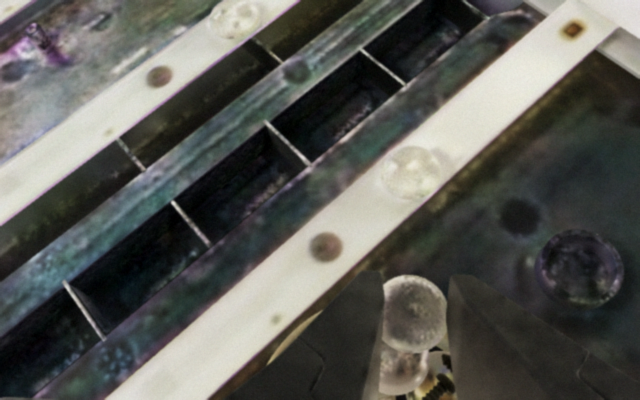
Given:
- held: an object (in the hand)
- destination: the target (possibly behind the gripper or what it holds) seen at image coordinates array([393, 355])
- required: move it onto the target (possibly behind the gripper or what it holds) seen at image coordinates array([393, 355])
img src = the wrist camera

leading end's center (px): x=409, y=313
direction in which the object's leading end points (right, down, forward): [0.02, 0.36, 0.93]
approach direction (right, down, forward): [0.09, 0.41, 0.91]
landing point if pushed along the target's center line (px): x=407, y=322
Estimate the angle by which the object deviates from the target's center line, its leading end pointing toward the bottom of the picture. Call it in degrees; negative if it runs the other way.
-4
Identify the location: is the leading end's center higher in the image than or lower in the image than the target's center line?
higher
